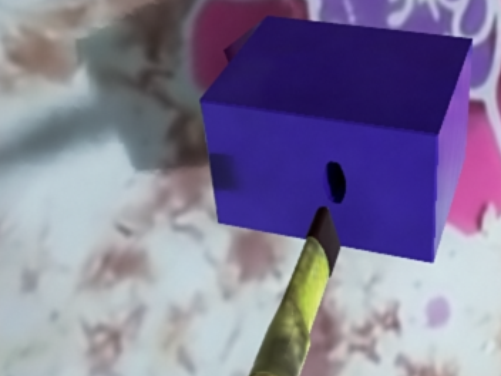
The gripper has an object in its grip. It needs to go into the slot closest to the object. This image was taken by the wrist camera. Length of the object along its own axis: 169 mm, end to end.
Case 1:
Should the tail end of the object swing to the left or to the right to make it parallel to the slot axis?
left
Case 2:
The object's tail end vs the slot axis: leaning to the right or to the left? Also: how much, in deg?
right, 2.8 deg
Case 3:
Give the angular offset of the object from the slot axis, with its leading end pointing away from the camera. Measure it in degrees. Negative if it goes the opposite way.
6.8
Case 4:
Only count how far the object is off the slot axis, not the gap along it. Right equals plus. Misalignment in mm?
3 mm
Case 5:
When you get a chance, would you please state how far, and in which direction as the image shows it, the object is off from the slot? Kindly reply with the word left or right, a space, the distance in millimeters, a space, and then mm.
right 3 mm
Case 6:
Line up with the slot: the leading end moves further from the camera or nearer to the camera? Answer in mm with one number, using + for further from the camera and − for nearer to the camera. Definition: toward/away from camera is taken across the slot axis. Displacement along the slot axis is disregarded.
5
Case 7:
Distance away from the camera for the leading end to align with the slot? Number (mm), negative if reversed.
5
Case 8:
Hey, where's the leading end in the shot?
[329, 226]
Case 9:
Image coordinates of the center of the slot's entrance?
[334, 182]
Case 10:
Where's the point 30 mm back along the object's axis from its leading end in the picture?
[288, 336]
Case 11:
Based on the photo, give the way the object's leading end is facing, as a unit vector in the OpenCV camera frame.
[0.22, -0.47, 0.86]
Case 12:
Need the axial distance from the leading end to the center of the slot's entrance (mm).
17 mm
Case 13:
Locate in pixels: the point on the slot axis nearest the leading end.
[308, 235]
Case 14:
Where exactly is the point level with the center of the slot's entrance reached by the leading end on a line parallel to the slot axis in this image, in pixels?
[354, 173]
